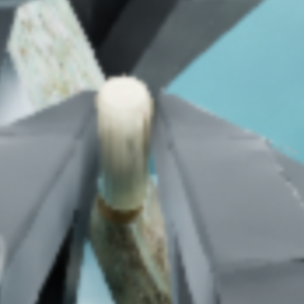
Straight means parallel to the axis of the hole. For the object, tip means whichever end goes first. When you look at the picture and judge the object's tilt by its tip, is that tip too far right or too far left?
The tip is too far right.
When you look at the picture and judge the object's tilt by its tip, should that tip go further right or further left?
The tip should go further left.
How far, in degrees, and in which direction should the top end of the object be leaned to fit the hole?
14° to the right
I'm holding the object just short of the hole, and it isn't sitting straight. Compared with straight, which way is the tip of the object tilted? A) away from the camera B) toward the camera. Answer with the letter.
A
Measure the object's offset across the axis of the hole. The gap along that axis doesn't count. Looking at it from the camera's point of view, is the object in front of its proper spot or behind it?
front
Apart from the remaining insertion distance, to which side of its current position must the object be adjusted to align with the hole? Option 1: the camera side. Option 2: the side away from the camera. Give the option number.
2
